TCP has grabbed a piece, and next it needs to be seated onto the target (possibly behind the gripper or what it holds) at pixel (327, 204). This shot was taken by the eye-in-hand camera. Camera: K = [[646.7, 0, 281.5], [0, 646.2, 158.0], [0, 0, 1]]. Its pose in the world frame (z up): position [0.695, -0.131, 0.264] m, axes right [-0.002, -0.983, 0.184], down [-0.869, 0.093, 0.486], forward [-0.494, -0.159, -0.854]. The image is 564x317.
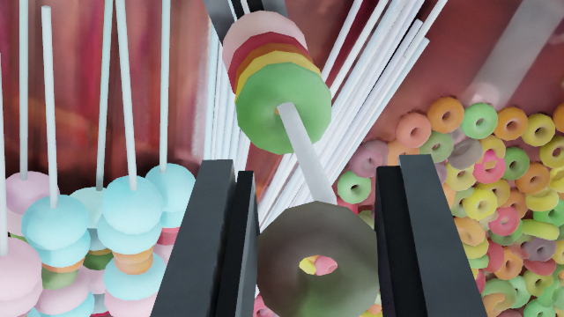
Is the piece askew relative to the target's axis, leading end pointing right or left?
Right
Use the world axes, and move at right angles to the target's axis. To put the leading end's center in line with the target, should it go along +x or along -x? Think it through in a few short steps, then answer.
Move right ≈ 3.8 mm, along [0.34, -0.94, 0.00]
Move farther from the camera ≈ -3.6 mm, along [-0.94, -0.34, 0.00]
x: 3.8 × 0.34 + -3.6 × -0.94 = 4.7 mm
Answer: +x
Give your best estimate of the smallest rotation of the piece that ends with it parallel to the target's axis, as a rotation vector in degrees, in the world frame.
[13, -8, 0]
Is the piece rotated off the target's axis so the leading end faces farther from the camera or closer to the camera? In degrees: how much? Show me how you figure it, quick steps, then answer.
Leading end at [318, 251]
10 mm back along its center line: [318, 291]
If it were straight, that would be at [336, 298]
The difference has a component of 11.8 px closer to the camera
At about 5.79 px/mm, that's 11.8 / 5.79 = 2.0 mm
Its tail end leans asin(2.0 / 10) = 12° that way, so its leading end points farther from the camera
Answer: 12° farther
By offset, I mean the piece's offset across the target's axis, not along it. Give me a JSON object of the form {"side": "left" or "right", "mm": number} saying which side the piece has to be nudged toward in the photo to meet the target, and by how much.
{"side": "right", "mm": 3.8}
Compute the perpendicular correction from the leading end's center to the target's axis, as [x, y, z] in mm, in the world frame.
[4.7, -2.4, 0.0]
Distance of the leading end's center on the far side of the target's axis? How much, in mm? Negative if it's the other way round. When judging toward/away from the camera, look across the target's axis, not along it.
3.6
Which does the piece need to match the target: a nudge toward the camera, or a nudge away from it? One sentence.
It needs a nudge toward the camera.
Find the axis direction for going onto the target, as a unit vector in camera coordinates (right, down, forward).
[-0.18, -0.49, 0.85]
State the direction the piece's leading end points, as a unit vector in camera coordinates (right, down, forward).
[0.05, -0.37, 0.93]
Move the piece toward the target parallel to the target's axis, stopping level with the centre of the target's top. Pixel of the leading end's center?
[311, 232]
